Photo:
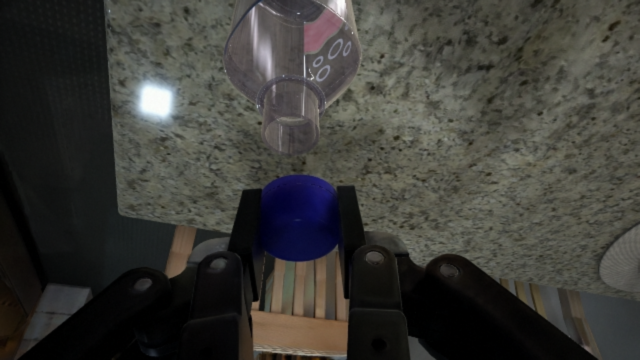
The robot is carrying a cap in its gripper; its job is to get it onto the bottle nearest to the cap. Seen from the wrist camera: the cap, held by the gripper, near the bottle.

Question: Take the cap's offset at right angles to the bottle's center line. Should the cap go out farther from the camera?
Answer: No
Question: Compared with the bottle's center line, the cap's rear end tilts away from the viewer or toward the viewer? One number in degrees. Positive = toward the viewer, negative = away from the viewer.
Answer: 1
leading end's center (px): (299, 200)
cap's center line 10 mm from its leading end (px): (299, 221)
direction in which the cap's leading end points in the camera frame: [-0.04, -0.75, 0.66]
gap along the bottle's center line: 32.6 mm
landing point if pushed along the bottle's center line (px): (299, 140)
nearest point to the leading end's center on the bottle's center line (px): (288, 195)
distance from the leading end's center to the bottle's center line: 4.7 mm
